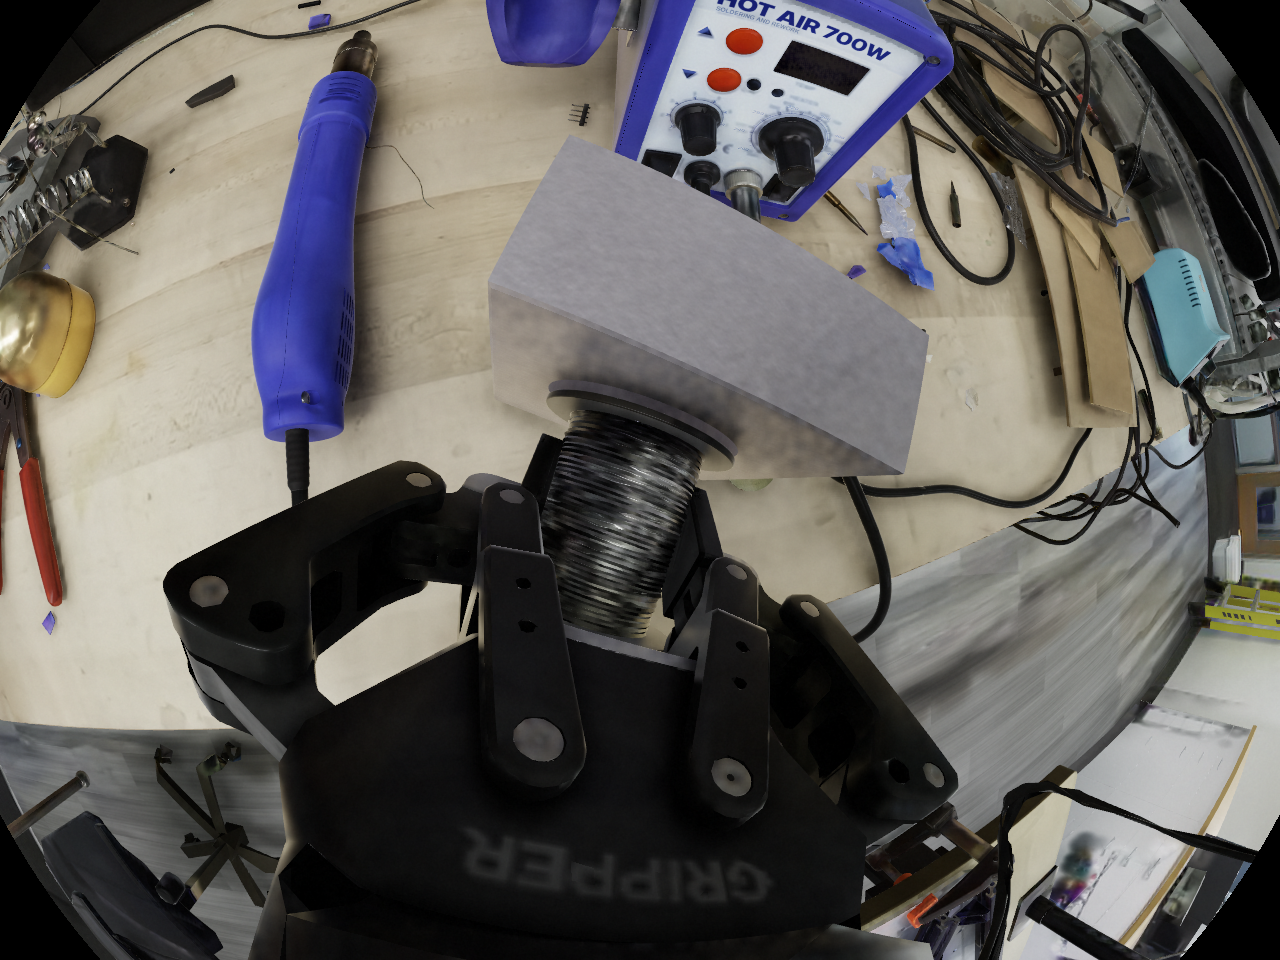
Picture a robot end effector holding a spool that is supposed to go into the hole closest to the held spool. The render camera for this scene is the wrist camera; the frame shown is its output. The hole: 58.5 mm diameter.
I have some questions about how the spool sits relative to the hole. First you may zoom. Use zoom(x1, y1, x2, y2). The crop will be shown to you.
zoom(410, 220, 870, 680)
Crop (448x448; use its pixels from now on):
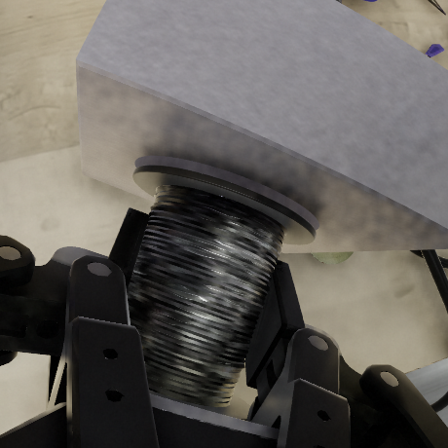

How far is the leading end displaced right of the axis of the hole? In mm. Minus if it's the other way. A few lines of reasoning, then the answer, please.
Leading end at (224, 205), hole at (226, 197)
Gap along the axis ≈ 3.6 mm
Pushed straight in, it lands at (228, 193)
Its miss has a component of 1.1 px right
Scale that way ≈ 3.4 px/mm
Offset = 1.1 / 3.4 = 0.3 mm
Answer: 0.3

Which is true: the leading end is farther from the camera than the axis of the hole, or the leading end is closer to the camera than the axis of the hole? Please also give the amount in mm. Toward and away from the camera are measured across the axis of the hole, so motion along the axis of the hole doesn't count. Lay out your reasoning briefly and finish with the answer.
Leading end at (224, 205), hole at (226, 197)
Gap along the axis ≈ 3.6 mm
Pushed straight in, it lands at (228, 193)
Its miss has a component of 4.7 px closer to the camera
Scale that way ≈ 0.74 px/mm
Offset = 4.7 / 0.74 = 6.4 mm
Answer: 6.4 mm closer

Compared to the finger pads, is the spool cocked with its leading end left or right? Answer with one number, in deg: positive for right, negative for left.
1
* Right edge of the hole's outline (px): (316, 230)
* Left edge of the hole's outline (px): (135, 166)
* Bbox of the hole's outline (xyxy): [135, 155, 319, 232]
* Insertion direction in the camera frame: [0.33, -0.94, 0.10]
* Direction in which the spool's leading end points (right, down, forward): [0.33, -0.94, 0.11]
